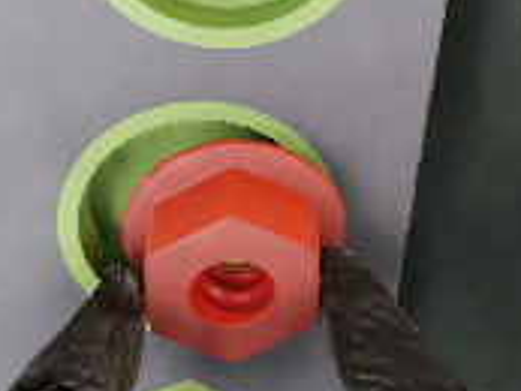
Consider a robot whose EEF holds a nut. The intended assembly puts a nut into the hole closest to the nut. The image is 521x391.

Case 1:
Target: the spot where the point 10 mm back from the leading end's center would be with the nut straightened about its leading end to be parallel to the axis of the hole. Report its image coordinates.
[234, 273]
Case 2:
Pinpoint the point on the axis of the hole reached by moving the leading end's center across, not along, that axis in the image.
[199, 234]
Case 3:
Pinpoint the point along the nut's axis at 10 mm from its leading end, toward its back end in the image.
[233, 277]
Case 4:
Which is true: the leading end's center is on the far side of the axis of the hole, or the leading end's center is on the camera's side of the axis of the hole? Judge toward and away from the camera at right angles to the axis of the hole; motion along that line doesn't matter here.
Camera's side
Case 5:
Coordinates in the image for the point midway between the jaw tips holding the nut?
[235, 267]
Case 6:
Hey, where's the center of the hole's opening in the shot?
[200, 225]
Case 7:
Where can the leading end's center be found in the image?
[236, 226]
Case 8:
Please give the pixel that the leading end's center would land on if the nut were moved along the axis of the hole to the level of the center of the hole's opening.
[236, 217]
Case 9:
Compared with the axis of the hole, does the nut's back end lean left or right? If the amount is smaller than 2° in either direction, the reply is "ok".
ok
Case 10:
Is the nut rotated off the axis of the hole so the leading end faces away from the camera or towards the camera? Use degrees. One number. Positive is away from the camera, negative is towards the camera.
-5
